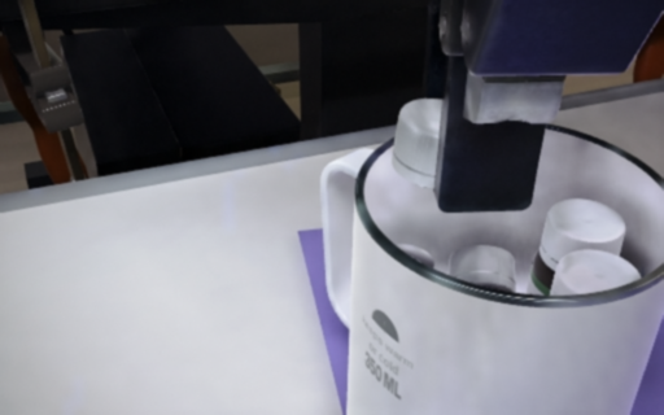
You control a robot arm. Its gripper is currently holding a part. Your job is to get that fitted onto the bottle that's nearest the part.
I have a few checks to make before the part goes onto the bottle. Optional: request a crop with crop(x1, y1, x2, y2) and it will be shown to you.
crop(320, 150, 570, 400)
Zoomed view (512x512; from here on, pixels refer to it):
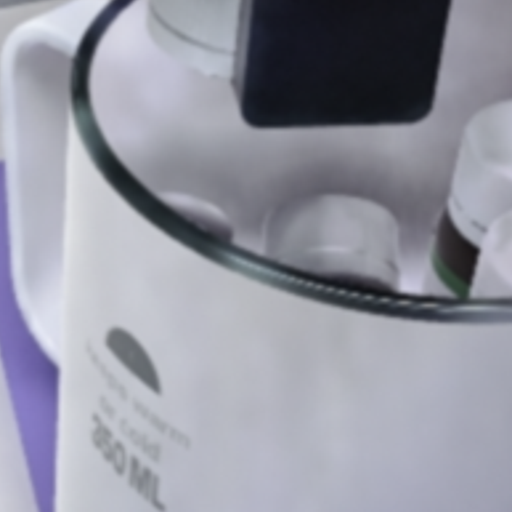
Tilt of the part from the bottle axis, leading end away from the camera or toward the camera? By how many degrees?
toward, 1°
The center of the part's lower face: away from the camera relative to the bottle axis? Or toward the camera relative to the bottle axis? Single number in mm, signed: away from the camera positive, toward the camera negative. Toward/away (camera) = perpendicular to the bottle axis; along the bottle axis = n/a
-6.9
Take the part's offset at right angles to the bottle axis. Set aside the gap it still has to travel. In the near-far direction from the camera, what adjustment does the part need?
Move it farther from the camera.
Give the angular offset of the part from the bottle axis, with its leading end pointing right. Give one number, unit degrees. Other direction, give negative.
-4
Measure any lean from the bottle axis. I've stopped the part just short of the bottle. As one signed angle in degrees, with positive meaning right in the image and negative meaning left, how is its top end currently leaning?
4°
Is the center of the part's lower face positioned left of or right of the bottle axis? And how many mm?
right, 5.6 mm
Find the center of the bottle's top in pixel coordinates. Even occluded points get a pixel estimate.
(172, 229)
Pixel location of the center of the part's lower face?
(236, 33)
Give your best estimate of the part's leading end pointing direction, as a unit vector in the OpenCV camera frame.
[-0.08, 0.83, 0.56]
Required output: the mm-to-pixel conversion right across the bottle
7.5
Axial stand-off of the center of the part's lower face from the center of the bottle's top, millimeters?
35.3 mm
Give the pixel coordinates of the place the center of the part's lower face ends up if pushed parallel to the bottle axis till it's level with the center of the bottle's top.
(212, 267)
